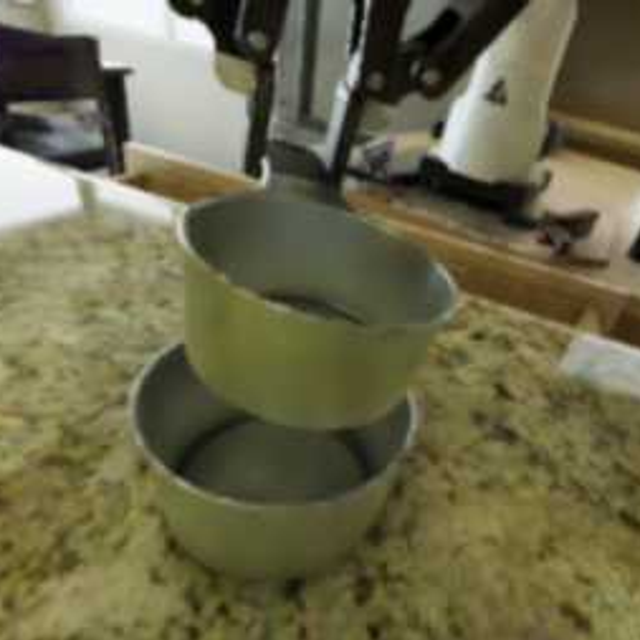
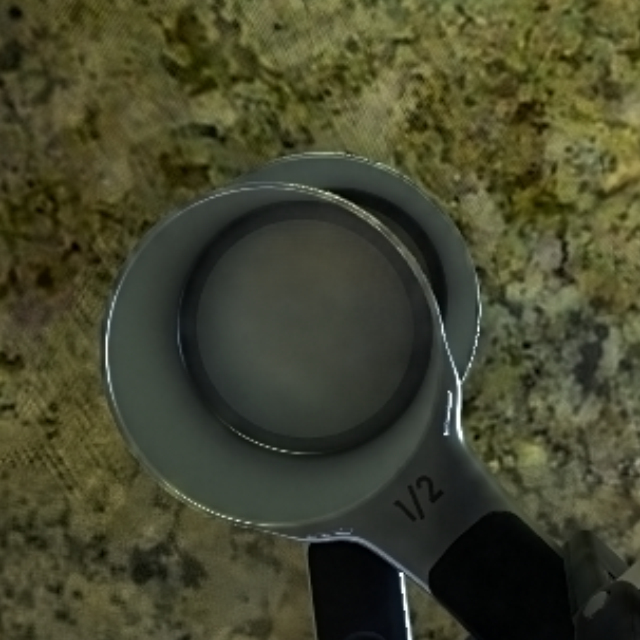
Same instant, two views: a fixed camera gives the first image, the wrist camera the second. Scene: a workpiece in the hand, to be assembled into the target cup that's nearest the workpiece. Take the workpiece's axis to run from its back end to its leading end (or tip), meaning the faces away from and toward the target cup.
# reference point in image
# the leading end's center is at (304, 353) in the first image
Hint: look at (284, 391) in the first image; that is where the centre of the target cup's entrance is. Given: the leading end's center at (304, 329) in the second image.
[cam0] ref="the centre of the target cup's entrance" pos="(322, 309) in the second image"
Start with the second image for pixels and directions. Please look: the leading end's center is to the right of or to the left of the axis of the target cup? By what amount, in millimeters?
Left, 3.0 mm

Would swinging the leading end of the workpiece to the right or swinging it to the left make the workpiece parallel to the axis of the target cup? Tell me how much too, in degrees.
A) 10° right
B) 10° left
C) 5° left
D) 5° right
C

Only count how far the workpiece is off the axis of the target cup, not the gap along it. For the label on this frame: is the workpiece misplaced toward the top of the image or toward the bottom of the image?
Bottom

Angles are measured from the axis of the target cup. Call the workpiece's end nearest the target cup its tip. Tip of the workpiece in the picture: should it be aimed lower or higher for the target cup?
lower
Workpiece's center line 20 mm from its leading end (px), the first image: (318, 296)
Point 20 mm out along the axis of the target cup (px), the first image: (289, 340)
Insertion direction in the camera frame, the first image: [-0.19, 0.79, 0.58]
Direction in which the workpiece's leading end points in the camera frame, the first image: [-0.30, 0.78, 0.55]
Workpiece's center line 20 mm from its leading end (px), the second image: (285, 344)
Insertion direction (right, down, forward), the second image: [0.00, 0.01, 1.00]
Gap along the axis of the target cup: 15.1 mm
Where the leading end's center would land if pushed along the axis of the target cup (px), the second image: (311, 323)
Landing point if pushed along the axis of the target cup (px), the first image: (300, 390)

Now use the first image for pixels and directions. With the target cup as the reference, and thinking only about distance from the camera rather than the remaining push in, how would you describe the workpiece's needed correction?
Closer to the camera

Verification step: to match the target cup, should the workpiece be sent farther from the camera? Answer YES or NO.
NO
